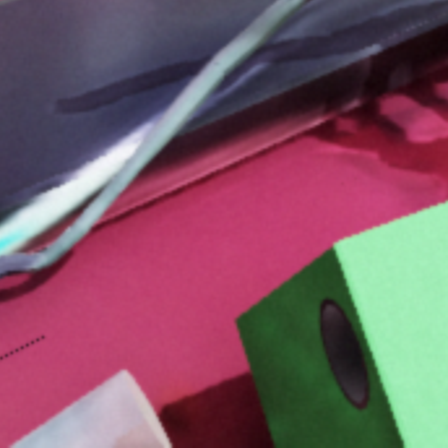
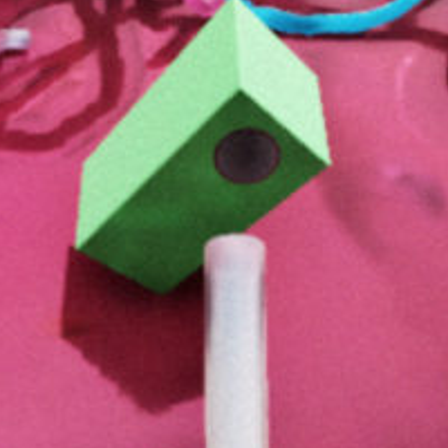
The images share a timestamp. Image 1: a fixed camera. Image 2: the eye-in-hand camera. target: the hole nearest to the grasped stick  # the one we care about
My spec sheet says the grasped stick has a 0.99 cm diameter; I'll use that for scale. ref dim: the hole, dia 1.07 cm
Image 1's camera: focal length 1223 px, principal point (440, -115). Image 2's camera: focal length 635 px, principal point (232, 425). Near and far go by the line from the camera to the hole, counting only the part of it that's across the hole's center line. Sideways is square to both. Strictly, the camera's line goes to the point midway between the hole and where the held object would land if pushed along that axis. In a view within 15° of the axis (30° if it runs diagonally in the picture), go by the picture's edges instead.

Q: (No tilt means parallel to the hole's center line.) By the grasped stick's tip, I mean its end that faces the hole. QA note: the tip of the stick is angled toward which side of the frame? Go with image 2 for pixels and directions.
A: Right
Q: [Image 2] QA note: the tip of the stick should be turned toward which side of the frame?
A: Left
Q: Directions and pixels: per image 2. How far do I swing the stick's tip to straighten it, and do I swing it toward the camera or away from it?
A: 21°, away from the camera
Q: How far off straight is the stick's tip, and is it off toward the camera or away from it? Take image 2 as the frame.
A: 21°, toward the camera
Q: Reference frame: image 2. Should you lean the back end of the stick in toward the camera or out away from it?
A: toward
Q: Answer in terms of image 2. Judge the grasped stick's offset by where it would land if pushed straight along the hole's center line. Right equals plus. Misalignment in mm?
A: -3.1 mm
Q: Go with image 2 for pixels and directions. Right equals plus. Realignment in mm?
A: 3.1 mm
